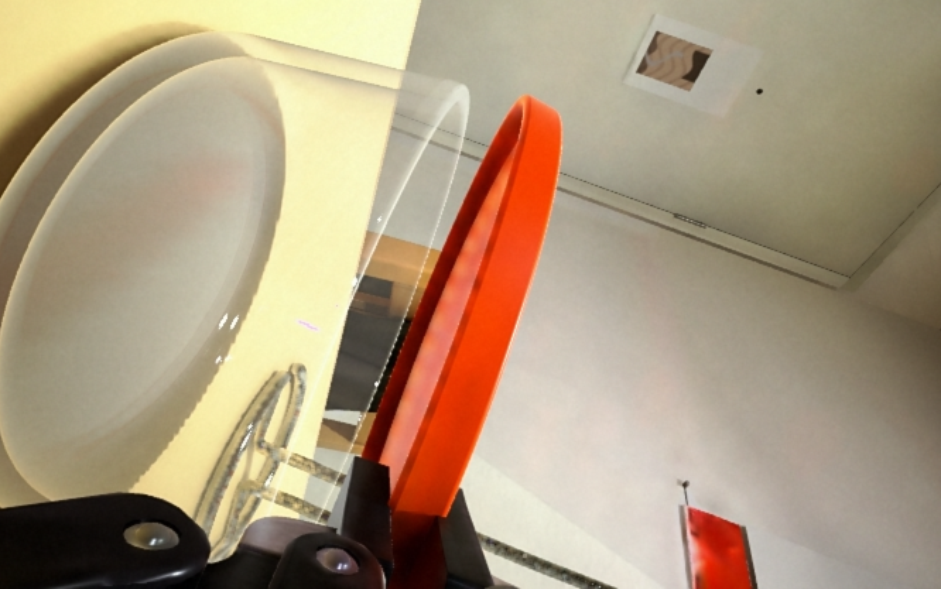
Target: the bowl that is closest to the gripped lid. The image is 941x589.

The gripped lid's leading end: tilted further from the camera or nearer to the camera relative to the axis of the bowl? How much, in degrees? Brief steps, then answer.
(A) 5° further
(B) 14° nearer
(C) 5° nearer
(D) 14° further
If it were straight, the gripped lid would be seen about 89° from end-on
It's seen about 94° from end-on
Its rear end leans 94 - 89 = 5° further from the camera, so its leading end points nearer to the camera
Answer: C
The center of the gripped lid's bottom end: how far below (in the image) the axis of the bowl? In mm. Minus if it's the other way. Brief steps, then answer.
Leading end at [414, 346], bowl at [378, 342]
Gap along the axis ≈ 10.1 mm
Pushed straight on, it lands at [383, 334]
Its miss has a component of 8.7 px toward the top of the picture
Scale that way ≈ 3.42 px/mm
Offset = 8.7 / 3.42 = 2.5 mm
Answer: -2.5
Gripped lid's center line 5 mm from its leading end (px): [430, 352]
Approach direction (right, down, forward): [-0.93, -0.36, 0.04]
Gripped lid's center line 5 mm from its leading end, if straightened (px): [430, 352]
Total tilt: 5°
